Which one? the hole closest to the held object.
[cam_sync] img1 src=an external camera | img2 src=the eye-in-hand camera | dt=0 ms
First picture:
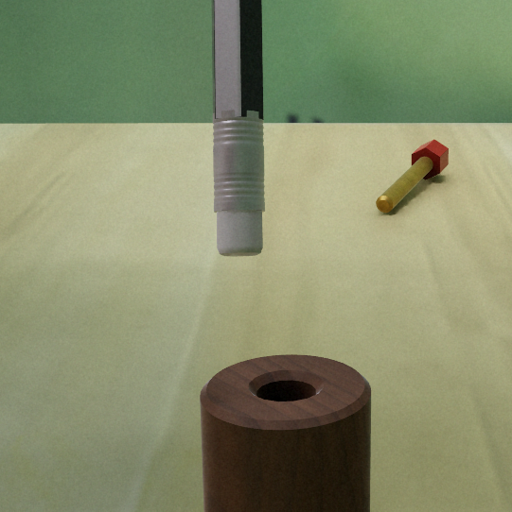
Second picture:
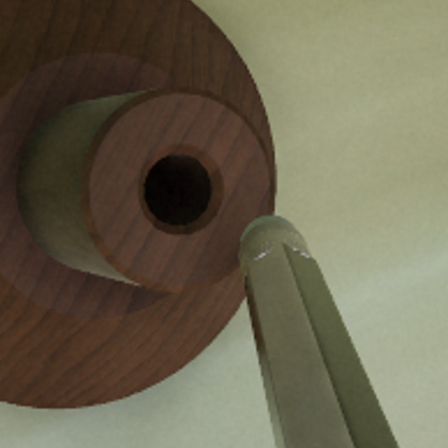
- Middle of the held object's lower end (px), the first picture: (240, 255)
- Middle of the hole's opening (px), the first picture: (286, 385)
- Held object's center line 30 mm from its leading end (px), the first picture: (237, 54)
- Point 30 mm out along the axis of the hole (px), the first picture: (284, 196)
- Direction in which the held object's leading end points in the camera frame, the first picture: [0.03, 1.00, -0.08]
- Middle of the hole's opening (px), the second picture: (181, 190)
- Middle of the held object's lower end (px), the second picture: (269, 242)
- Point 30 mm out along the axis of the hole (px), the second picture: (272, 194)
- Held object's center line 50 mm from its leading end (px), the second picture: (309, 367)
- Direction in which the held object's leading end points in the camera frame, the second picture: [0.09, -0.25, 0.96]
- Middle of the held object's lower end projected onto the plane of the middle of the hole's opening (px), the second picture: (205, 234)
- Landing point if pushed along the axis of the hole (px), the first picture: (243, 388)
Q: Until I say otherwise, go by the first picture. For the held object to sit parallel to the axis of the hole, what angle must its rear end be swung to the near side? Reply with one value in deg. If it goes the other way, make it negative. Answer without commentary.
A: +20.4
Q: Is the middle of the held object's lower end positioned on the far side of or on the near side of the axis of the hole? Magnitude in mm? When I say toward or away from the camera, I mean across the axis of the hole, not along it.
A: Near side, 0.6 mm
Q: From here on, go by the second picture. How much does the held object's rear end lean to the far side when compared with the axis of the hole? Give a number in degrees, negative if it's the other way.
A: -17.8
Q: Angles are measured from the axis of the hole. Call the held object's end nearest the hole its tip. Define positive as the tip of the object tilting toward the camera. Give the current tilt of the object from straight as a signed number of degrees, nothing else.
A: -17.8
